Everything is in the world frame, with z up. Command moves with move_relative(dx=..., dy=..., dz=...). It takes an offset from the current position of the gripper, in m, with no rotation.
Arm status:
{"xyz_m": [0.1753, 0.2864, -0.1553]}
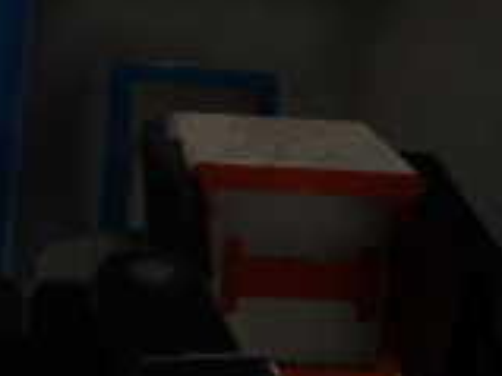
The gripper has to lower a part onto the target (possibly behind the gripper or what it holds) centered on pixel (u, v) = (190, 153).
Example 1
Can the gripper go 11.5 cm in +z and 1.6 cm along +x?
move_relative(dx=0.0160, dy=0.0000, dz=0.1150)
